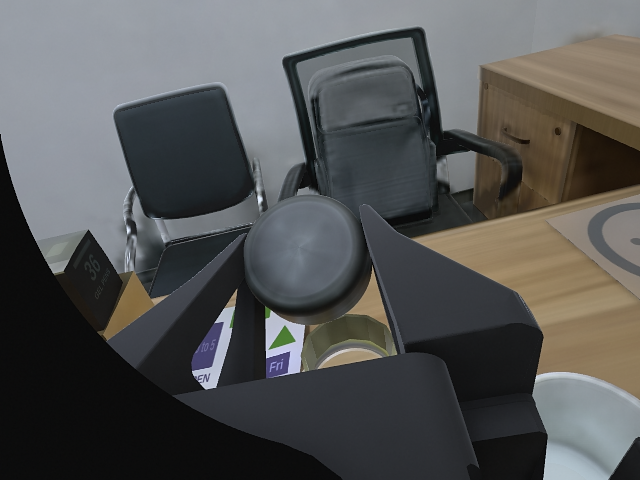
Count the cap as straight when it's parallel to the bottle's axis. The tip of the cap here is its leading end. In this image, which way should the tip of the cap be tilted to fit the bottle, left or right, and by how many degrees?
Left, 8.4 degrees

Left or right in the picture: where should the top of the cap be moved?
Right

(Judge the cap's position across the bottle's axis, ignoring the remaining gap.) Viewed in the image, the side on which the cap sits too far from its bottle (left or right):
Left

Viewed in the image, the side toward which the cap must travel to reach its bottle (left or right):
Right

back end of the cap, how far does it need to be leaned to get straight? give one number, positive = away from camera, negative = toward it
+29.0°

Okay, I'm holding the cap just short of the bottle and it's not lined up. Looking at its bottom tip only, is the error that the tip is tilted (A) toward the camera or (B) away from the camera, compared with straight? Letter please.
B

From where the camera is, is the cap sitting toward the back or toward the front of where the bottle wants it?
back

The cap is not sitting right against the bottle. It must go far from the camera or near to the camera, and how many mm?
Near to the camera, by 13.8 mm.

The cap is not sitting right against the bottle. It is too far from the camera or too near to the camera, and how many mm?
Too far from the camera, by 13.8 mm.
